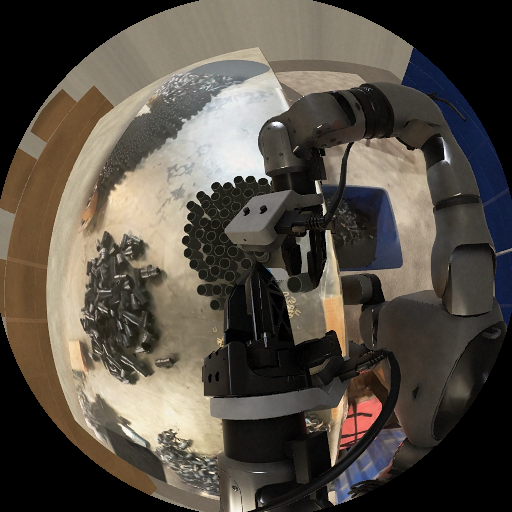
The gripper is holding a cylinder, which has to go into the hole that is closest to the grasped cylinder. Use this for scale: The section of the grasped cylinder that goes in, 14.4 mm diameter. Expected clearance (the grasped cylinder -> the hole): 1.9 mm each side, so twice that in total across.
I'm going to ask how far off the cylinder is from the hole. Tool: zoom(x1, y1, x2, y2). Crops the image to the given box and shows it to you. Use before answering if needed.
zoom(230, 220, 330, 320)
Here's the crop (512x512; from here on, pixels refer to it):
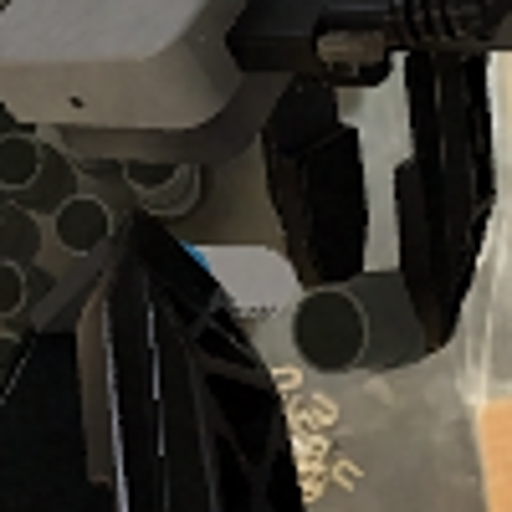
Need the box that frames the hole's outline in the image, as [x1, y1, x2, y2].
[293, 291, 362, 370]
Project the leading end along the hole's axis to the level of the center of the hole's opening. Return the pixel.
[323, 276]
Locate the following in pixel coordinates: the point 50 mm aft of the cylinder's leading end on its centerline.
[103, 285]
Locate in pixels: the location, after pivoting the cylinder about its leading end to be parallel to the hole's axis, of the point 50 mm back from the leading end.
[110, 301]
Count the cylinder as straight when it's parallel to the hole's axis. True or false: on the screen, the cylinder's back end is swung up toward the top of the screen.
True
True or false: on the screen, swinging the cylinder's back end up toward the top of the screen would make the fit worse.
True
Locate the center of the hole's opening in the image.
[327, 330]
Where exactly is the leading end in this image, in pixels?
[277, 282]
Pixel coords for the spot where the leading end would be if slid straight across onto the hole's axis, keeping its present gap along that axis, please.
[281, 340]
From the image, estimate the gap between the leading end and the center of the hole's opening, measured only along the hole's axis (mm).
18.7 mm
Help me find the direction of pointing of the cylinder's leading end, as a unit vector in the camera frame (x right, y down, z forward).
[0.71, 0.07, 0.70]
